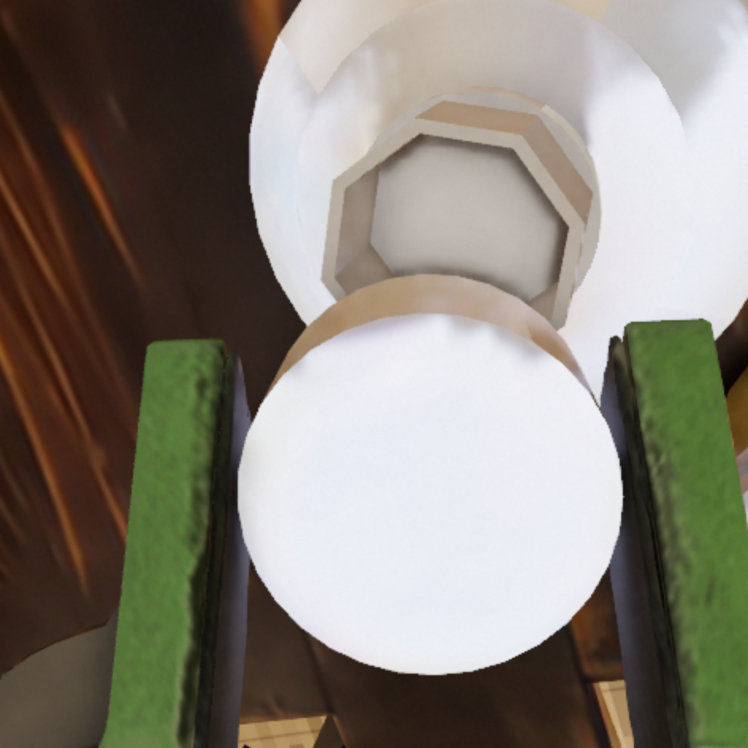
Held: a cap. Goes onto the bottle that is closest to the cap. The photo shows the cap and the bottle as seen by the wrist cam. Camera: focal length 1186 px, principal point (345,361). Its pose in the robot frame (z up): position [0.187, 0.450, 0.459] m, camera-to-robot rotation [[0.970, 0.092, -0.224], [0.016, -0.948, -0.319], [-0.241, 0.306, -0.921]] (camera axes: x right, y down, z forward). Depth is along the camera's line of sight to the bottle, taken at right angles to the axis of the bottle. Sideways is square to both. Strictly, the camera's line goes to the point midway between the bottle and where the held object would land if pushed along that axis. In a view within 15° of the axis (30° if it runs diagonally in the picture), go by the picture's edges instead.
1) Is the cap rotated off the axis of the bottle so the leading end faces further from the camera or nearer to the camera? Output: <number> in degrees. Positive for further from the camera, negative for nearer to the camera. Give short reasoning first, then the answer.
Leading end at (429,435)
20 mm back along its center line: (427,507)
If it were straight, that would be at (387,520)
The difference has a component of 28.9 px nearer to the camera
At about 10.48 px/mm, that's 28.9 / 10.48 = 2.8 mm
Its back end leans asin(2.8 / 20) = 8° that way, so its leading end points further from the camera
Final answer: 8

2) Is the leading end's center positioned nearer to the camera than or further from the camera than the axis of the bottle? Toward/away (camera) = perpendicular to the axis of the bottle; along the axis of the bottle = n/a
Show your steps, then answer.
Leading end at (429,435), bottle at (447,253)
Gap along the axis ≈ 6.5 mm
Pushed straight on, it lands at (439,413)
Its miss has a component of 142.1 px further from the camera
Scale that way ≈ 9.14 px/mm
Offset = 142.1 / 9.14 = 15.5 mm
Final answer: Further

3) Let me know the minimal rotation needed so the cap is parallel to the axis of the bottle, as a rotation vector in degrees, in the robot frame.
[4, -10, 0]

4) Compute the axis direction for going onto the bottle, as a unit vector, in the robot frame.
[0.00, 0.00, -1.00]

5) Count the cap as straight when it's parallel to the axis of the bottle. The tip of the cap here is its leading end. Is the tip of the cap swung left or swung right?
It's swung left.

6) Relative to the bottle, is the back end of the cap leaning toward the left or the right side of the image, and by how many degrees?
Toward the right side, 7 degrees
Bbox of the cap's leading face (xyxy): [267, 274, 594, 585]
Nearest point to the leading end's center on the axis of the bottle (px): (436,268)
